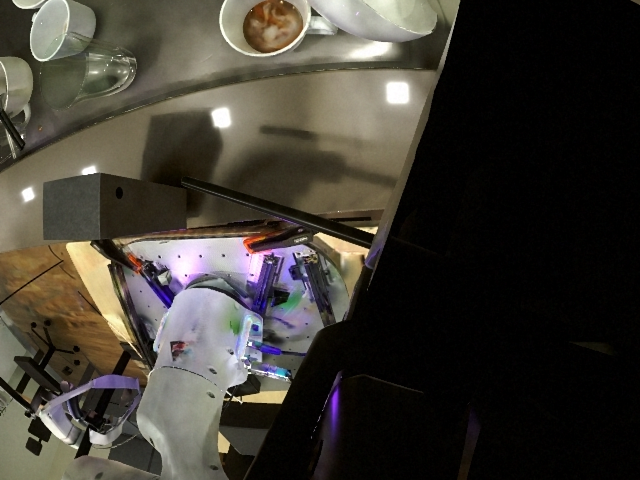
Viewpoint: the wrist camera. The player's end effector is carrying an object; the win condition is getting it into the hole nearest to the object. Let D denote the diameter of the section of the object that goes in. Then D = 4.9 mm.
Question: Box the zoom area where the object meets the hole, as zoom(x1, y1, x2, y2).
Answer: zoom(100, 100, 270, 270)
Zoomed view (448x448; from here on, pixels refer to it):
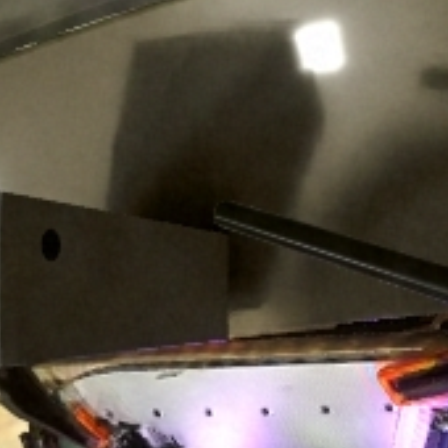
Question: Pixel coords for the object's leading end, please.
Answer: x=219, y=211
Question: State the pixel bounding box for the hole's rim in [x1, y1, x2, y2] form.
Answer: [41, 228, 60, 261]
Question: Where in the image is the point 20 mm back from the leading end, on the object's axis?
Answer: x=316, y=242
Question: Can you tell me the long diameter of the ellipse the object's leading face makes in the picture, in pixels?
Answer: 28
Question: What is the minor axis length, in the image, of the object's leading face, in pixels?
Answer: 16
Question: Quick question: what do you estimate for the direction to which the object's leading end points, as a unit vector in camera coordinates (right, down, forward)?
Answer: [-0.94, -0.32, 0.13]
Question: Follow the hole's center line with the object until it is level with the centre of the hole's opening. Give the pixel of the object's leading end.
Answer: x=71, y=224
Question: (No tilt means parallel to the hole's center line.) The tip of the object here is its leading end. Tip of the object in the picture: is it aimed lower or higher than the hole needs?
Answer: higher
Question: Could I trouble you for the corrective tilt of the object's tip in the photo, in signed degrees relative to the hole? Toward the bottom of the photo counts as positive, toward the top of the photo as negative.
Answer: +16°
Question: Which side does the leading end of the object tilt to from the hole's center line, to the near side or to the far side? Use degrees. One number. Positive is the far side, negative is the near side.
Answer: 13
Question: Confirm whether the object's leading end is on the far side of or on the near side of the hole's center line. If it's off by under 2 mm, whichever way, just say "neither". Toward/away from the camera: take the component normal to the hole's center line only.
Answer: Far side
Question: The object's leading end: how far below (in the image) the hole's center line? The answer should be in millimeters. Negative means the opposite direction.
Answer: -3.3
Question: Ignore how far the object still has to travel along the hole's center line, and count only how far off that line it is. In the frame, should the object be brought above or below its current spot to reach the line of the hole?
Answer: Below
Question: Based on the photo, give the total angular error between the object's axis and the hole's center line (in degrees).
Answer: 21
